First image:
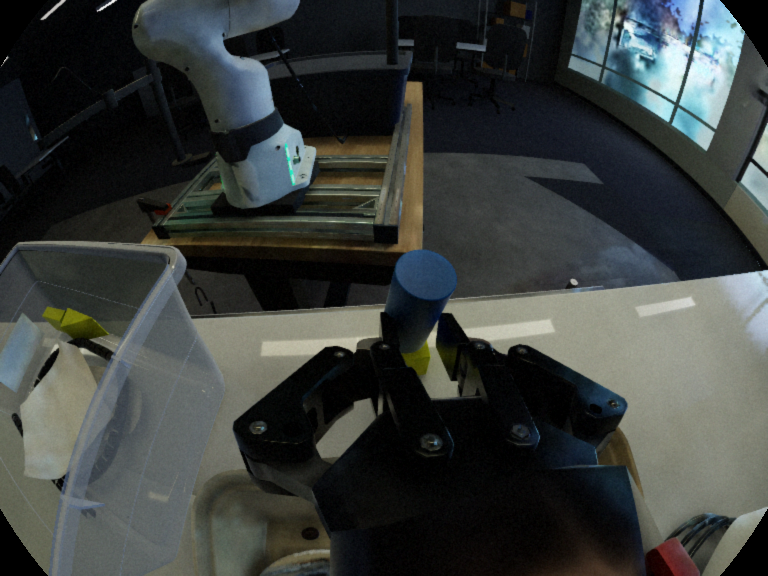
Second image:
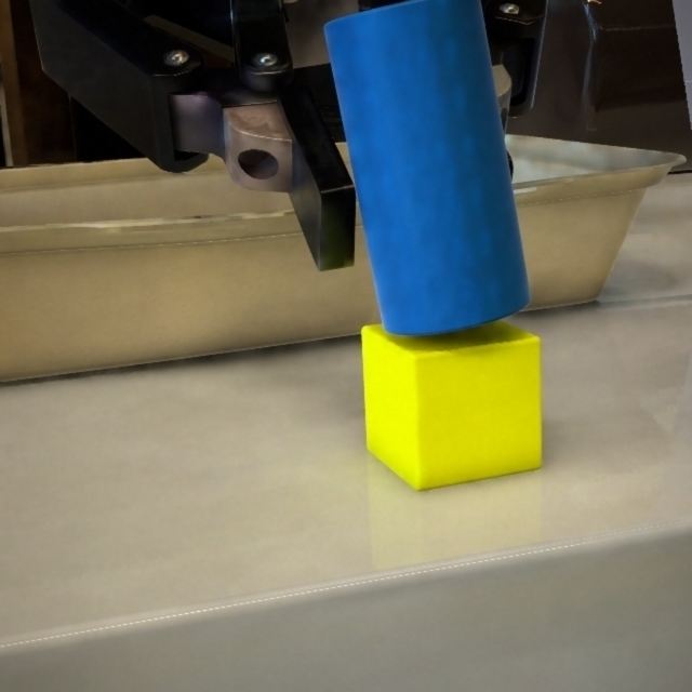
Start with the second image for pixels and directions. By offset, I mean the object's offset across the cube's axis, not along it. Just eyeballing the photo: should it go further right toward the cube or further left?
It should go further left.
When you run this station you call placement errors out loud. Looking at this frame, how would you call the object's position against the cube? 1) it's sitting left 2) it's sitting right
2
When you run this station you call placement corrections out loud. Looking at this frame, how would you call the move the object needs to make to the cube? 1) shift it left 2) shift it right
1
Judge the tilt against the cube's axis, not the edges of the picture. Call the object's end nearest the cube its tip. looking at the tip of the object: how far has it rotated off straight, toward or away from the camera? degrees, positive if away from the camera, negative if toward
-2°
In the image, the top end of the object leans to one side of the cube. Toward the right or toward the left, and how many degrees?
Toward the left, 10°
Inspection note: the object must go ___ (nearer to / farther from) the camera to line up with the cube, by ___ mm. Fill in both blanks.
Farther from, 3.7 mm
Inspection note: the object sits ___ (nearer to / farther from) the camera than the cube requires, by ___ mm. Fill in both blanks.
Nearer to, 3.7 mm
